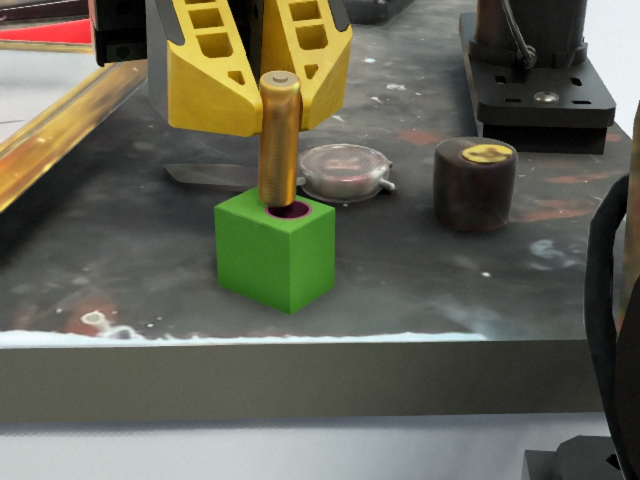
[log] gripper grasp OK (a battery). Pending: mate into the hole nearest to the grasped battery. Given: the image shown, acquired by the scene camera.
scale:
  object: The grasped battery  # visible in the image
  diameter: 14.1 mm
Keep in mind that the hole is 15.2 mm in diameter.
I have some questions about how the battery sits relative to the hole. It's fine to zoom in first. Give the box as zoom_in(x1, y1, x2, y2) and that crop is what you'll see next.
zoom_in(170, 50, 360, 240)
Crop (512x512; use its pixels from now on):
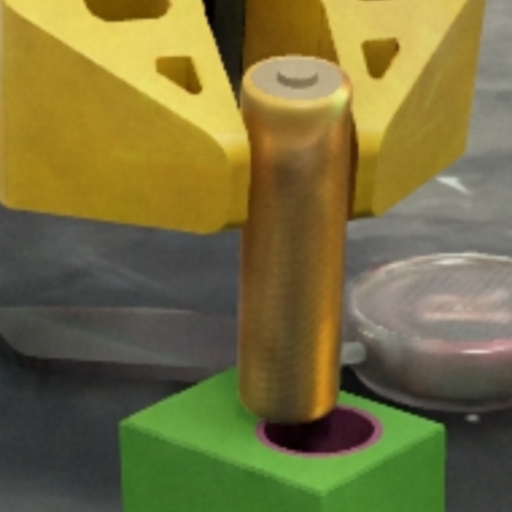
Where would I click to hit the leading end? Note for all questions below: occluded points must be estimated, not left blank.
(288, 397)
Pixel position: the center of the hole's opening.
(319, 429)
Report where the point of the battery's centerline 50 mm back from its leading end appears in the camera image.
(297, 71)
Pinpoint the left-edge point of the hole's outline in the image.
(263, 430)
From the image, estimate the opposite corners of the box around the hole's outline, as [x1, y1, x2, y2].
[263, 406, 374, 453]
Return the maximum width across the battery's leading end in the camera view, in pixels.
102 px
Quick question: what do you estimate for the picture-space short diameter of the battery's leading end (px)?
57 px
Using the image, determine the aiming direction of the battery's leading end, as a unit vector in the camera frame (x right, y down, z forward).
[-0.05, 0.80, 0.60]
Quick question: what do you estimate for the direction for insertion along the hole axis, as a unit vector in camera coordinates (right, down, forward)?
[0.00, 0.89, 0.45]
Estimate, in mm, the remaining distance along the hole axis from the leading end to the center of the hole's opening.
2 mm
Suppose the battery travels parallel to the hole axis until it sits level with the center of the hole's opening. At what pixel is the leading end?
(288, 410)
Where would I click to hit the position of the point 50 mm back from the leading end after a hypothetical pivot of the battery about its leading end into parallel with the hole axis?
(281, 47)
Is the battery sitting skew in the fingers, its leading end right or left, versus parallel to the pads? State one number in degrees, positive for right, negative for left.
0
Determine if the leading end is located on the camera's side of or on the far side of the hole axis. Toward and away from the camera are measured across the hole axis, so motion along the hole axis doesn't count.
Far side
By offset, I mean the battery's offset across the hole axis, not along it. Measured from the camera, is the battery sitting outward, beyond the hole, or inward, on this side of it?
Outward
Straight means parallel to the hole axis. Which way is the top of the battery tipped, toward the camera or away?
toward
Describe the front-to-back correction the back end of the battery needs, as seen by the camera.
Leaning away from the camera
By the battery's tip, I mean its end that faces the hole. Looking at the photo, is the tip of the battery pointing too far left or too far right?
It's pointing too far left.
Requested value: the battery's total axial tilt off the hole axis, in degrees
10°
